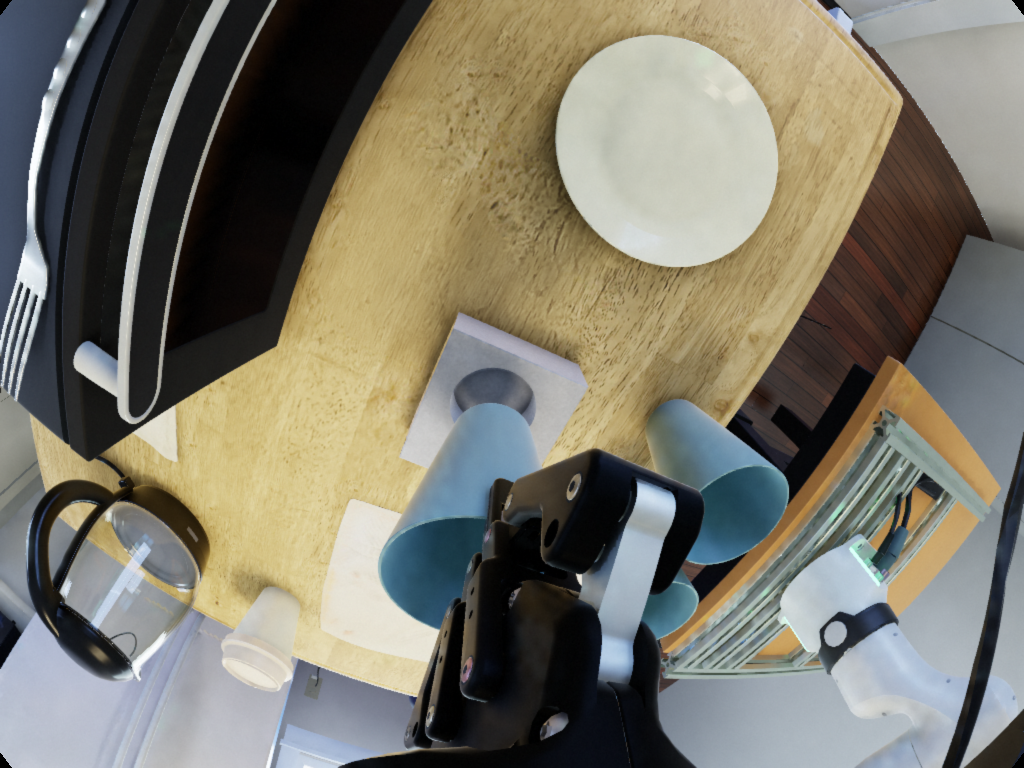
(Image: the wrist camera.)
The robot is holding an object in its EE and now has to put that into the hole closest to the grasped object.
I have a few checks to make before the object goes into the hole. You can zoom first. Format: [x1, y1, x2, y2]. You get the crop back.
[310, 260, 620, 570]
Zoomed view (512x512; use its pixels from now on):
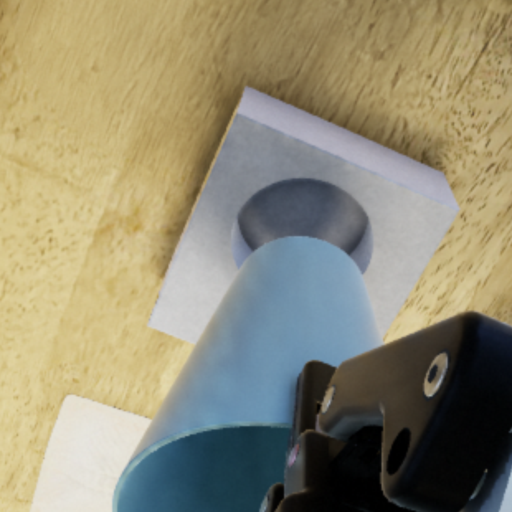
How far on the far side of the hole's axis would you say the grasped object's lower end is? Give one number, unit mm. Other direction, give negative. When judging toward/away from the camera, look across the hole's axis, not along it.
10.0
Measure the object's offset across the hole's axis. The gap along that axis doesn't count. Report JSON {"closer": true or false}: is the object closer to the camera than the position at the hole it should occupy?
{"closer": false}
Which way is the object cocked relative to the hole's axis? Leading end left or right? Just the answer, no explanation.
Right
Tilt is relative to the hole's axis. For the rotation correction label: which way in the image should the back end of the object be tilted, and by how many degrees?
Right, 3°
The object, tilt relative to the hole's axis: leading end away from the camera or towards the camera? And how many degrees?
Towards, 1 degree
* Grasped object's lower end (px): (300, 291)
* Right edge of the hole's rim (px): (373, 245)
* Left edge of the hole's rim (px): (230, 242)
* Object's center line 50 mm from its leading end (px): (292, 366)
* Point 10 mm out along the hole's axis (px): (302, 255)
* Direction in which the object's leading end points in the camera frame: [0.02, -0.42, 0.91]
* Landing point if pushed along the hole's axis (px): (301, 264)
